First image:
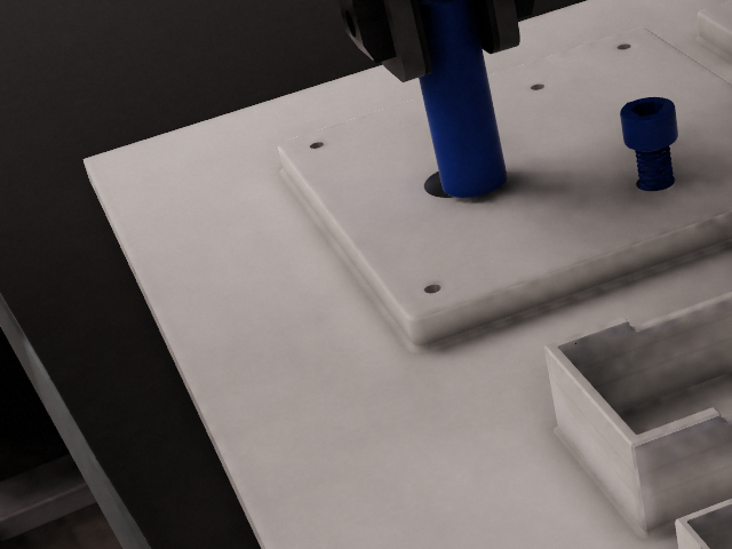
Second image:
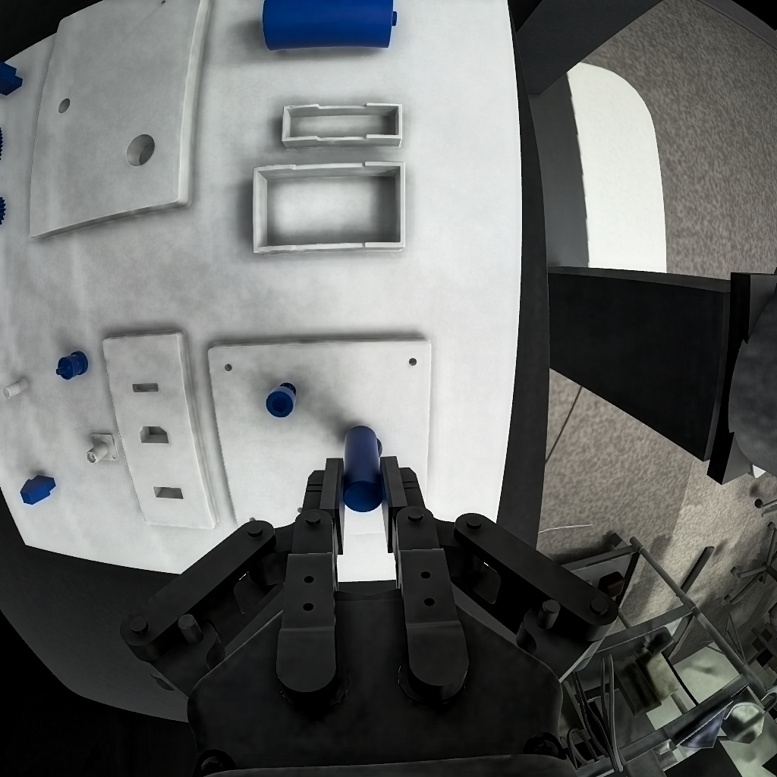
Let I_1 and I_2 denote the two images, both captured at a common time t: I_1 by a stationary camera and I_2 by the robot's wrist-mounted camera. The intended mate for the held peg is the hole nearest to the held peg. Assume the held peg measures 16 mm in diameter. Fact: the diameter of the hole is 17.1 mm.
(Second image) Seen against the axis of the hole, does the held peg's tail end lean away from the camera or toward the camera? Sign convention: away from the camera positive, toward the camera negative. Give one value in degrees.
4
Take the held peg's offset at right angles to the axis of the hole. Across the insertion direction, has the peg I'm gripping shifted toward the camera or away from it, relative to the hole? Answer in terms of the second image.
It has shifted toward the camera.
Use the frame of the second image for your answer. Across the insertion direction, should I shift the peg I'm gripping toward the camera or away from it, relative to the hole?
I should shift it away from the camera.
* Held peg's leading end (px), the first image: (475, 184)
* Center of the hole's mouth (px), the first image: (458, 180)
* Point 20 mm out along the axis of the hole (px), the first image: (444, 107)
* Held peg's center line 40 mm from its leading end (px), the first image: (443, 29)
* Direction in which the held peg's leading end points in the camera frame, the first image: [0.21, 0.88, 0.43]
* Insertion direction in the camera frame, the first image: [0.19, 0.85, 0.48]
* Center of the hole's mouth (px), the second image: (365, 449)
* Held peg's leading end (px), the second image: (360, 439)
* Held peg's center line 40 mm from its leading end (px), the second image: (362, 484)
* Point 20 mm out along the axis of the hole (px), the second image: (366, 468)
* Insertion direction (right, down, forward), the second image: [-0.08, -0.30, 0.95]
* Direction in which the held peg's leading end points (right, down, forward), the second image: [-0.08, -0.36, 0.93]
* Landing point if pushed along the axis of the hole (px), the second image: (360, 438)
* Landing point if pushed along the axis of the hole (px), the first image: (475, 186)
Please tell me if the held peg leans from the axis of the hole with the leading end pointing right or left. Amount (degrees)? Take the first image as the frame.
Right, 1°
